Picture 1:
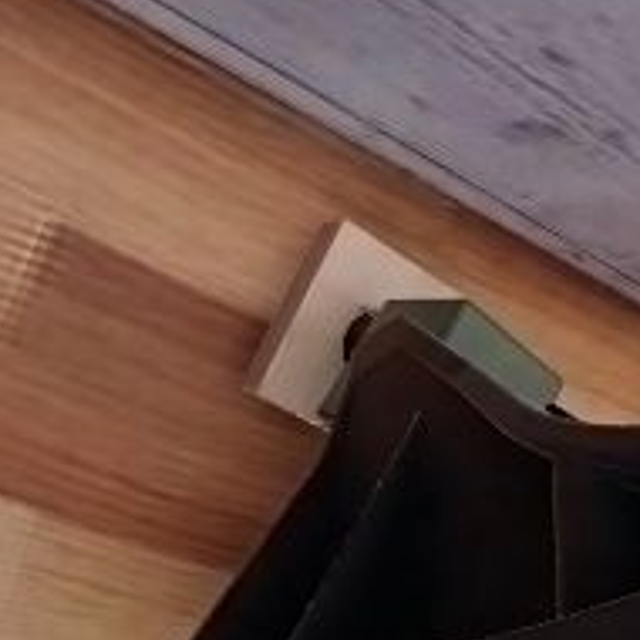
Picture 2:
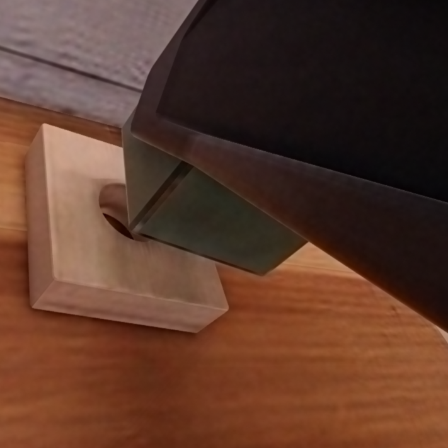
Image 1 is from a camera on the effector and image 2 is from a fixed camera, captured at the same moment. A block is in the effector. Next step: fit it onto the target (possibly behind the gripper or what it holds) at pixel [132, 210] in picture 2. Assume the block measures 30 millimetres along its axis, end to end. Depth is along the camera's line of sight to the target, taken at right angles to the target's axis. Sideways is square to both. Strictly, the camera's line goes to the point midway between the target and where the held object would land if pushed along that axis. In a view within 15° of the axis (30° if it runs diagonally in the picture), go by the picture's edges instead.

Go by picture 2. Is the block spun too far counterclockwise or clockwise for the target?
Clockwise

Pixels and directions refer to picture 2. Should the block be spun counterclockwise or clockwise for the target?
Counterclockwise

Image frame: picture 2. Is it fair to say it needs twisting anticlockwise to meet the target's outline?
Yes

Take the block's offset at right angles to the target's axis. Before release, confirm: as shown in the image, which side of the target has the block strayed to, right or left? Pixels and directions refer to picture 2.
Right

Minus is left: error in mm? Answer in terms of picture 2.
7 mm

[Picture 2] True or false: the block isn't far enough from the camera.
True

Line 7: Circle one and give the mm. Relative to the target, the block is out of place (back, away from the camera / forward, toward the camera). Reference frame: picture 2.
Forward, toward the camera, 5 mm
